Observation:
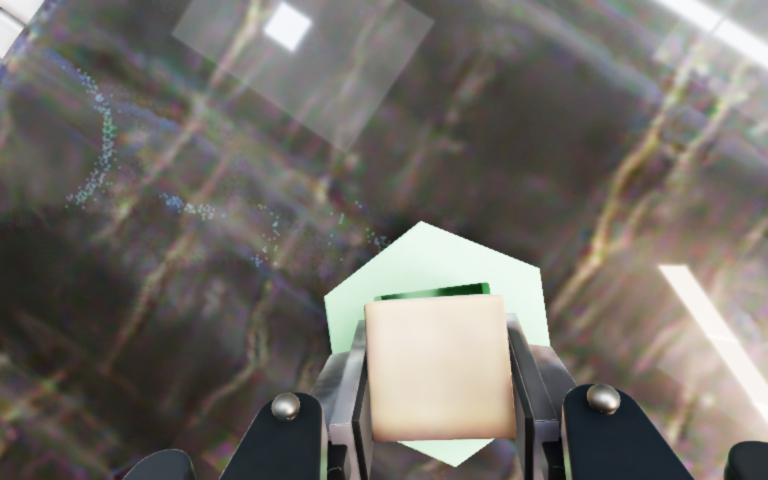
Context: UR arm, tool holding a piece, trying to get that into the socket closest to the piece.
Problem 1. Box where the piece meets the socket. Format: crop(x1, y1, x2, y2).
crop(350, 240, 590, 480)
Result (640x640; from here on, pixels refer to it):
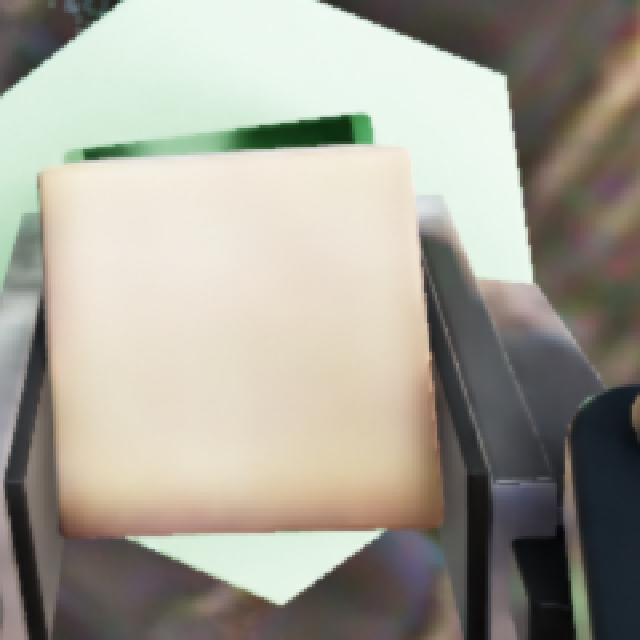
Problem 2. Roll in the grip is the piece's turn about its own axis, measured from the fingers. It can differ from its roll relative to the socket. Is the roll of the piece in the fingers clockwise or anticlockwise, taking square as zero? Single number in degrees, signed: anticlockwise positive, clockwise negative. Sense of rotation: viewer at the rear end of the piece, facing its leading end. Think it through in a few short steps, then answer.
Across its leading end, its midline runs from (93, 297) to (378, 283)
Square in the fingers, that would run from (93, 295) to (378, 284)
So it's rolled about 0°
Answer: 0
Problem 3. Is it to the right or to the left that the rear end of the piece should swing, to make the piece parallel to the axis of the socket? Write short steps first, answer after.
Leading end at (234, 290)
30 mm back along its center line: (234, 335)
If it were straight, that would be at (244, 386)
The difference has a component of 10.6 px to the left
At about 12.18 px/mm, that's 10.6 / 12.18 = 0.9 mm
Its rear end leans asin(0.9 / 30) = 2° that way, so its leading end points to the right
Answer: right
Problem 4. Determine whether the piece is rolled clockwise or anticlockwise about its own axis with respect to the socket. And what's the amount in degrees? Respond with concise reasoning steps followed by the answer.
Across its leading end, its midline runs from (93, 297) to (378, 283)
Matched to the socket, that would run from (94, 306) to (377, 273)
So it's rolled about 4° clockwise
Answer: clockwise, 4°
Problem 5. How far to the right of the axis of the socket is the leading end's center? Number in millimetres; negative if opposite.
-0.2
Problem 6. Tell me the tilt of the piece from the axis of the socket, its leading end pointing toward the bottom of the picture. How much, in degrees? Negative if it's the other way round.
8
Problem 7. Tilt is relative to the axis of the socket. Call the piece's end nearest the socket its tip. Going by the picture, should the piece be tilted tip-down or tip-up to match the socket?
tip-up
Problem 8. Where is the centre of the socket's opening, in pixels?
(235, 280)
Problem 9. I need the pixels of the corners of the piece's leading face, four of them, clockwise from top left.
(84, 160), (366, 143), (391, 427), (101, 437)
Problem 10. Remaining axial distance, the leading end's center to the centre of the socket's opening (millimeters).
Hard to tell when looking along the axis: probably 0 to 12 mm. A side view would help.
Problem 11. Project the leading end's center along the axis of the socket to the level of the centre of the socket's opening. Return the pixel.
(233, 283)
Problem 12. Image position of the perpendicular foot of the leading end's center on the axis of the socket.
(235, 286)
